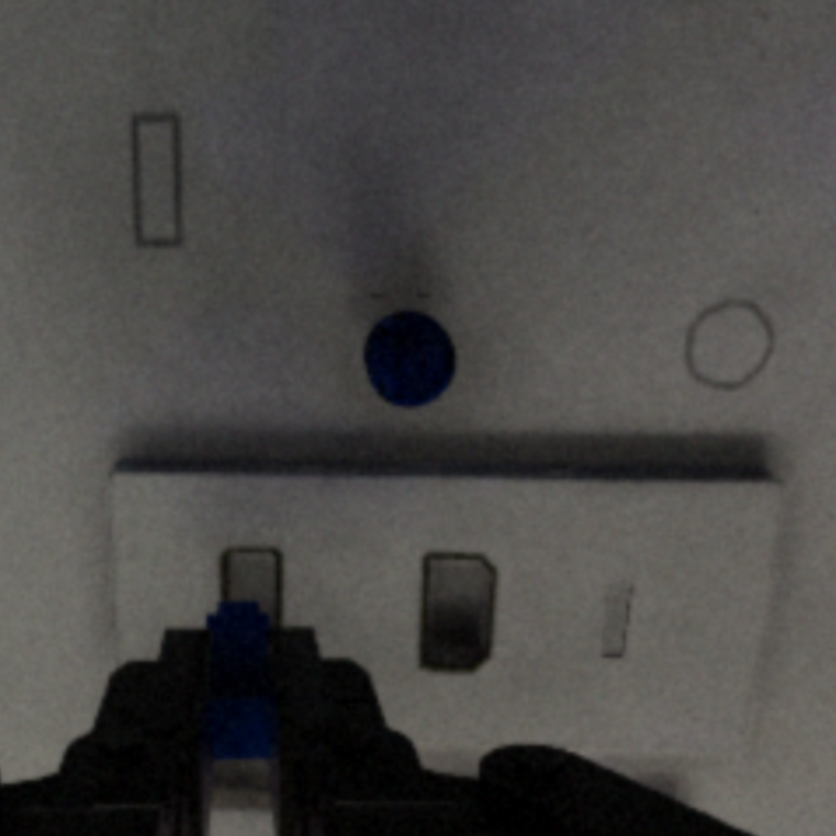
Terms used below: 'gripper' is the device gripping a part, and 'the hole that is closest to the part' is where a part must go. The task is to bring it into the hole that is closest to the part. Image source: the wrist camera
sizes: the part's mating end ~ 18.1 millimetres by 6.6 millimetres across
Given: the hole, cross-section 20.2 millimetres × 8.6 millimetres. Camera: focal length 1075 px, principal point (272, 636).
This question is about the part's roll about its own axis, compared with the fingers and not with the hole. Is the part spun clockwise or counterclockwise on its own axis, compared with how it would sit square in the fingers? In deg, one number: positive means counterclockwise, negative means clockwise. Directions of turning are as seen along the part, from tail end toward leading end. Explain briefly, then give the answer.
Across its leading end, its midline runs from (221, 653) to (261, 650)
Square in the fingers, that would run from (221, 652) to (261, 652)
So it's rolled about 3° counterclockwise
Answer: 3
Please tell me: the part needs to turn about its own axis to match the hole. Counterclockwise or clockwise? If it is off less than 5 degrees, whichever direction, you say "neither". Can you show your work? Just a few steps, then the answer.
Across its leading end, its midline runs from (221, 653) to (261, 650)
Matched to the hole, that would run from (221, 652) to (261, 652)
So it's rolled about 3° counterclockwise
Answer: neither
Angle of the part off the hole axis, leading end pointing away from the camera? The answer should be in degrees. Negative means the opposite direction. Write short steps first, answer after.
Leading end at (241, 652)
20 mm back along its center line: (243, 708)
If it were straight, that would be at (230, 698)
The difference has a component of 6.6 px farther from the camera
At about 6.47 px/mm, that's 6.6 / 6.47 = 1.0 mm
Its tail end leans asin(1.0 / 20) = 3° that way, so its leading end points closer to the camera
Answer: -3
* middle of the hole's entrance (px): (252, 608)
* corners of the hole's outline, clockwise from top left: (227, 553), (275, 553), (275, 661), (229, 660)
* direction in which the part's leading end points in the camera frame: [-0.04, -0.39, 0.92]
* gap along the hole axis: 23.8 mm
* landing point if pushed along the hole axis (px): (252, 608)
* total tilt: 7 degrees
